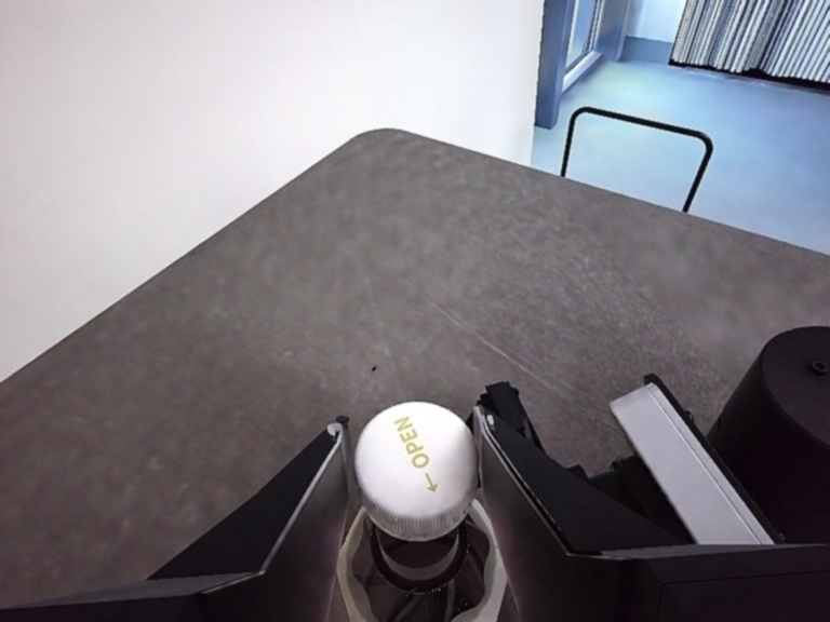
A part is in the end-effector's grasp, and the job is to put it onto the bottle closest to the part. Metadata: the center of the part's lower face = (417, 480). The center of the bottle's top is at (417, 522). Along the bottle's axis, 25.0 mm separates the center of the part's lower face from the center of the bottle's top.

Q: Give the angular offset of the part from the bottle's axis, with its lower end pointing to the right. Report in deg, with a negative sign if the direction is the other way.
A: -1
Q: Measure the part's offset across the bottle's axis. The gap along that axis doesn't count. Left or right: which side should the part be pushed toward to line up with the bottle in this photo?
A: left
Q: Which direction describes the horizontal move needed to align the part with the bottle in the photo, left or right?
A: Left
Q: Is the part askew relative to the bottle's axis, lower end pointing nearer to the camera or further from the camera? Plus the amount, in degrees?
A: 0°
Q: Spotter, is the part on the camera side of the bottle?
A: No
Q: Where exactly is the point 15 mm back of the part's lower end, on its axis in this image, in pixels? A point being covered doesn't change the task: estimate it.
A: (415, 454)
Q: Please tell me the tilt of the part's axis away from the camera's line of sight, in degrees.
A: 23°
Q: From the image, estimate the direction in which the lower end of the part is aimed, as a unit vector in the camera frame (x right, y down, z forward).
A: [0.04, 0.68, 0.74]
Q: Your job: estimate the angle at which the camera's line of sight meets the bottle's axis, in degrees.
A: 19°
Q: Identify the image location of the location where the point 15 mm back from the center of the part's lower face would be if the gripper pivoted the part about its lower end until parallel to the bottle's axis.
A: (414, 454)
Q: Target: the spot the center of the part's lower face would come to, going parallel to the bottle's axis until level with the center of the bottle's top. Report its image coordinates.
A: (421, 514)
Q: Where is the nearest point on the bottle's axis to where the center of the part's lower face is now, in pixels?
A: (412, 488)
